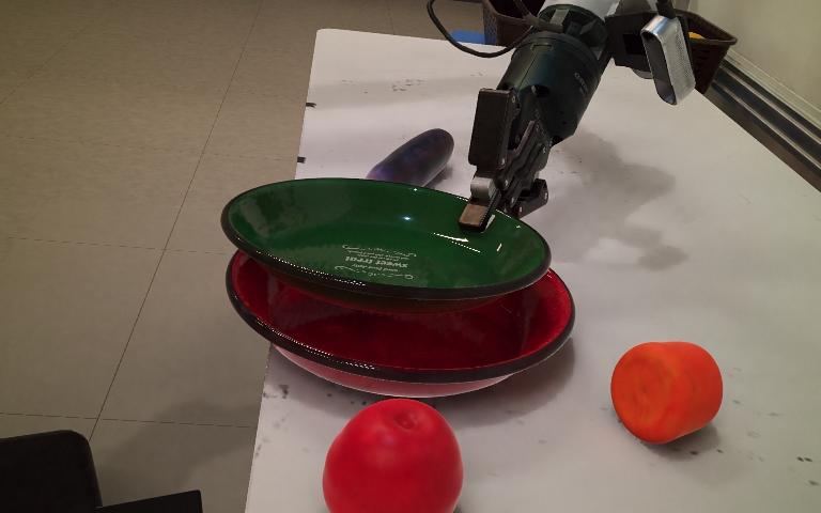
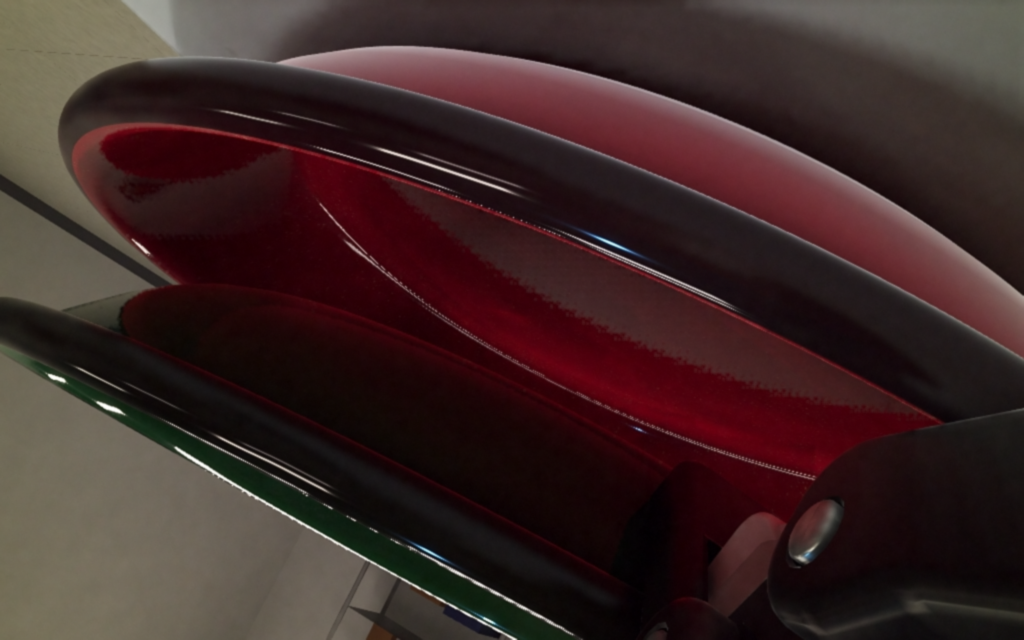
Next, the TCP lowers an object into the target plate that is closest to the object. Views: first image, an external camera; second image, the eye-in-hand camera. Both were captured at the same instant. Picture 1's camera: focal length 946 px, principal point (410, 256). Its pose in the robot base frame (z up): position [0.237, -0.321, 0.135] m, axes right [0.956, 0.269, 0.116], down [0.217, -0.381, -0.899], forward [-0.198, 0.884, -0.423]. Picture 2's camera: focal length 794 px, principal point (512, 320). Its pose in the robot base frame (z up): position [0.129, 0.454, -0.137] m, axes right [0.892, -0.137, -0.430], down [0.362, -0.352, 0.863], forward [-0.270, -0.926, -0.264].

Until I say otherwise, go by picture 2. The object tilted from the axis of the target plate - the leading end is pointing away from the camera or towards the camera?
away

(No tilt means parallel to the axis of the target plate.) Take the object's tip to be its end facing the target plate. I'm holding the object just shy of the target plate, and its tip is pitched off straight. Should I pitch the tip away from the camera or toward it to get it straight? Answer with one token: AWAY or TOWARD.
TOWARD

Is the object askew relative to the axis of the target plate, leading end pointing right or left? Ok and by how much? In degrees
right, 1°

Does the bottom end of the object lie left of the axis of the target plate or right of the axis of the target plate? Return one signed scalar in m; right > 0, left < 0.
-0.0113

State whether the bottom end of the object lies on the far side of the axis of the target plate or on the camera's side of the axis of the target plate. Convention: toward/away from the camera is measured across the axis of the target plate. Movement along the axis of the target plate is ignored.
far side

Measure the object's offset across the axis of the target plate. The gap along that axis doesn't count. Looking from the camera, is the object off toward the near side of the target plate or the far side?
Far side
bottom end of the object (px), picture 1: (383, 268)
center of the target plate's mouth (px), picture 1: (403, 279)
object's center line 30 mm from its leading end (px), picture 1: (388, 227)
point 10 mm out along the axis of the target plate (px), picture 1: (404, 267)
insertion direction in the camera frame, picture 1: [-0.12, 0.90, 0.42]
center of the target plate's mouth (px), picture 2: (570, 451)
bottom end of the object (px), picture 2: (508, 474)
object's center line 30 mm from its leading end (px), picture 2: (451, 588)
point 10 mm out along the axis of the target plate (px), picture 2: (553, 489)
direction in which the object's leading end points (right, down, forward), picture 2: [0.45, -0.83, 0.34]
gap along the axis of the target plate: 0.0103 m
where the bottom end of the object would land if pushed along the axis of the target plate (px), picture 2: (526, 437)
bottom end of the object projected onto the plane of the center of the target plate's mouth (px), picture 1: (381, 281)
